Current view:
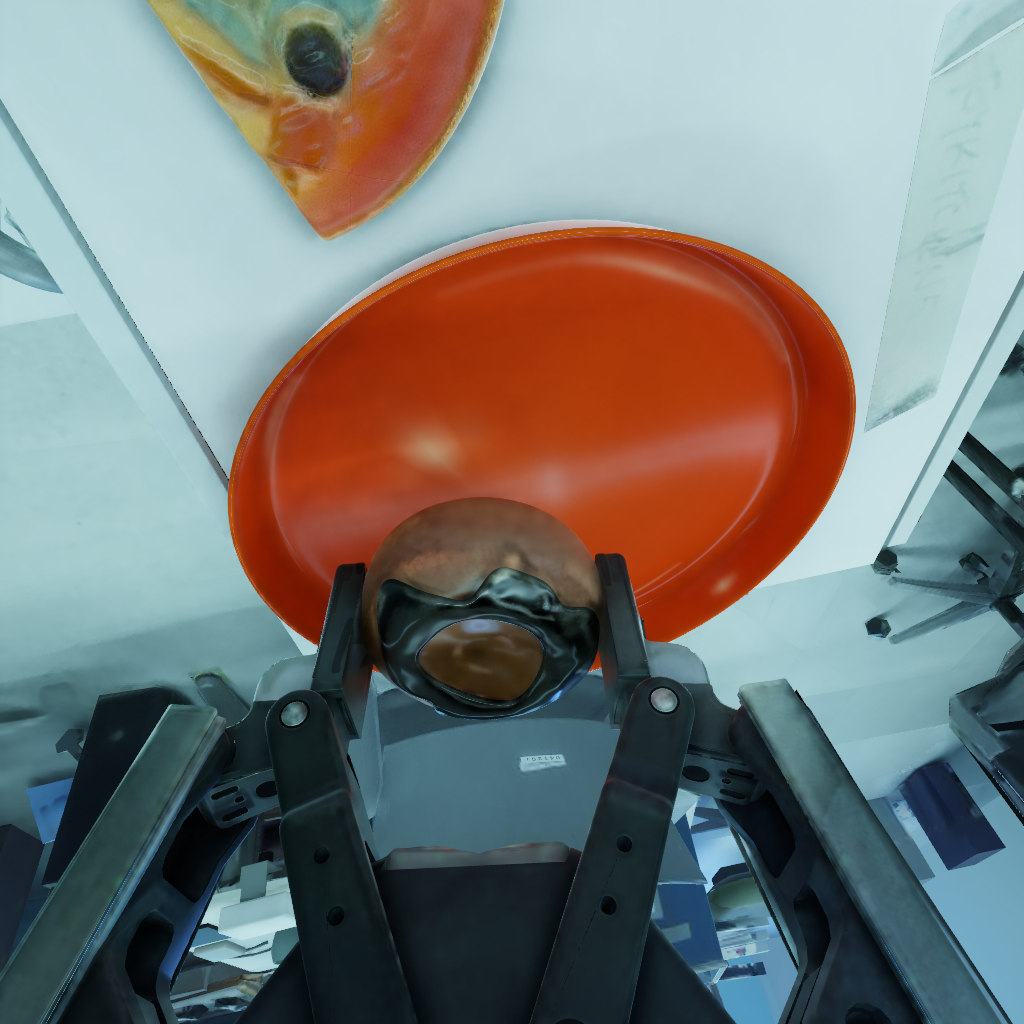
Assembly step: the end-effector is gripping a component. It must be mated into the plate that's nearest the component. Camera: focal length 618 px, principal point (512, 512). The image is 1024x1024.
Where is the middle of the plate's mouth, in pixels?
(555, 530)
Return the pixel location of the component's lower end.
(483, 581)
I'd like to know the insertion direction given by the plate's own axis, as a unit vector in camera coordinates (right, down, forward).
[-0.18, -0.70, 0.69]
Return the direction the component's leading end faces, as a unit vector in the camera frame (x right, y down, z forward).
[-0.03, -0.60, 0.80]
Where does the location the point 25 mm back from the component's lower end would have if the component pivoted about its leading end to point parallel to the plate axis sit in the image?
(499, 664)
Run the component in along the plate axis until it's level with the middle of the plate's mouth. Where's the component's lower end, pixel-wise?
(472, 520)
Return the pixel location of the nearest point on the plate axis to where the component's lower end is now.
(573, 589)
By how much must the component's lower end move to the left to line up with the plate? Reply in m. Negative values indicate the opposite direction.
-0.023
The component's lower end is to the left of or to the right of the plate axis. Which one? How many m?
Left, 0.023 m
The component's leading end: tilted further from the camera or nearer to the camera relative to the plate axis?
Further
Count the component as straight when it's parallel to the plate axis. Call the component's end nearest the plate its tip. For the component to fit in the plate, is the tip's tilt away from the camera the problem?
Yes
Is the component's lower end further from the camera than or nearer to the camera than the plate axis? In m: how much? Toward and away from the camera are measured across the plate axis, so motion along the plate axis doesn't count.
Nearer, 0.013 m
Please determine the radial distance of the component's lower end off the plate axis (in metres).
0.027 m
